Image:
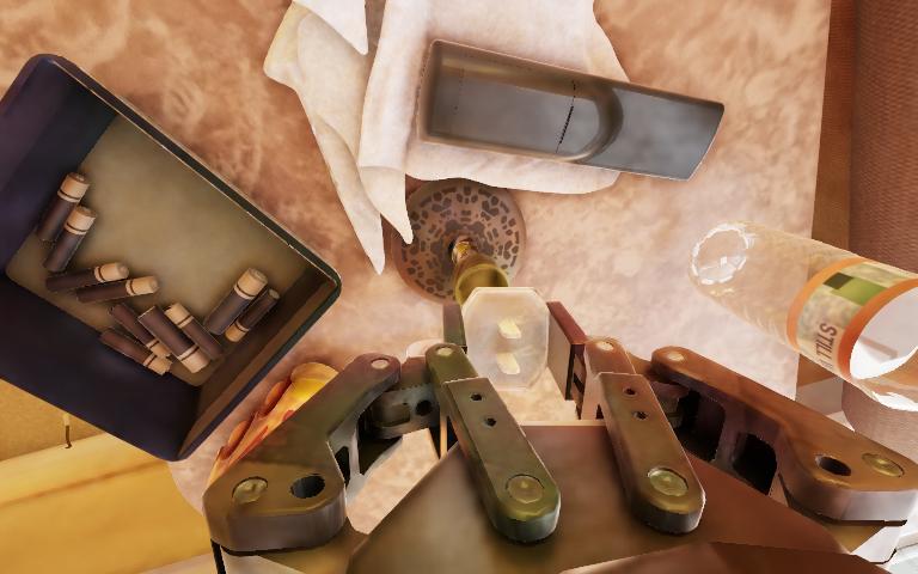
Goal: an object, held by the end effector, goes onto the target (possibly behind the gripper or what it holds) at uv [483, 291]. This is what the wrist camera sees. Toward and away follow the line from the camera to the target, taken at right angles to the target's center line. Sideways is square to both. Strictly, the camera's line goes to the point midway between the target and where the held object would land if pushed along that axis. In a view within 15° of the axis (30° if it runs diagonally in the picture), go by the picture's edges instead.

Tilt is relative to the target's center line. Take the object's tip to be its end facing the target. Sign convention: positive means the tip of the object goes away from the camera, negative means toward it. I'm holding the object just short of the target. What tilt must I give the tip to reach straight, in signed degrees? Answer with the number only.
-13
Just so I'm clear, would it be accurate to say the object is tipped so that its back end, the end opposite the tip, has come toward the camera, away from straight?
Yes
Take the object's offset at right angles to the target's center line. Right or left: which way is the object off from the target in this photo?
It's off to the left.
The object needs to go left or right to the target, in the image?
Right
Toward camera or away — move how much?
7 mm away from the camera.
